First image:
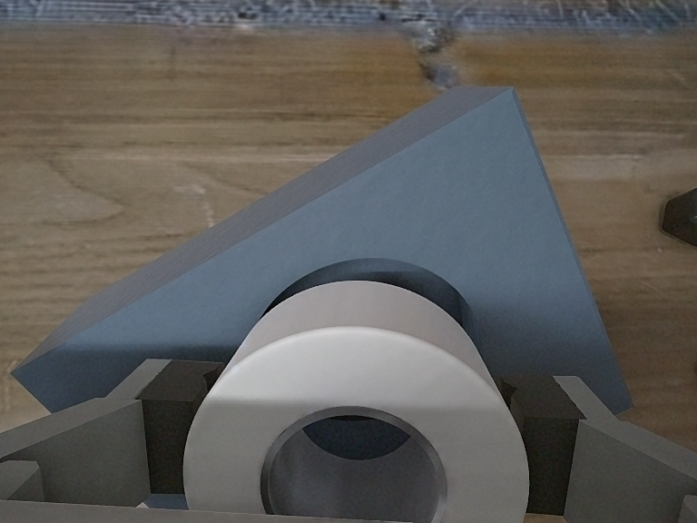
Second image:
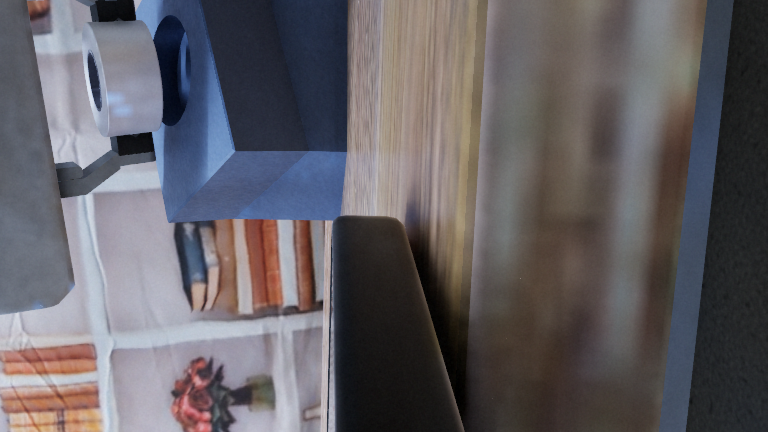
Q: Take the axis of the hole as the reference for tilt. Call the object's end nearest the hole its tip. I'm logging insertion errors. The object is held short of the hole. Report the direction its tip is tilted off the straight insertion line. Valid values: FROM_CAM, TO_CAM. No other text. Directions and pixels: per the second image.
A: TO_CAM

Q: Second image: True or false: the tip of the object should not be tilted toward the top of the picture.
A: True

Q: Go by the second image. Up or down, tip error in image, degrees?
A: Up 8°

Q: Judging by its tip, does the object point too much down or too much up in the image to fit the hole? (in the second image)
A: up

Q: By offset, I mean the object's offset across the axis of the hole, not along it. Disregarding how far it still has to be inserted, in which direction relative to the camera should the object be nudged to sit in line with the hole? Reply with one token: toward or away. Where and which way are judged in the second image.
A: away

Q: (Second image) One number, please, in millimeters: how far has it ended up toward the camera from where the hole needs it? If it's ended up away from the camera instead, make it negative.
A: +1.1 mm

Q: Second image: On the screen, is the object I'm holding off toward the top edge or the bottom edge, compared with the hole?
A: bottom
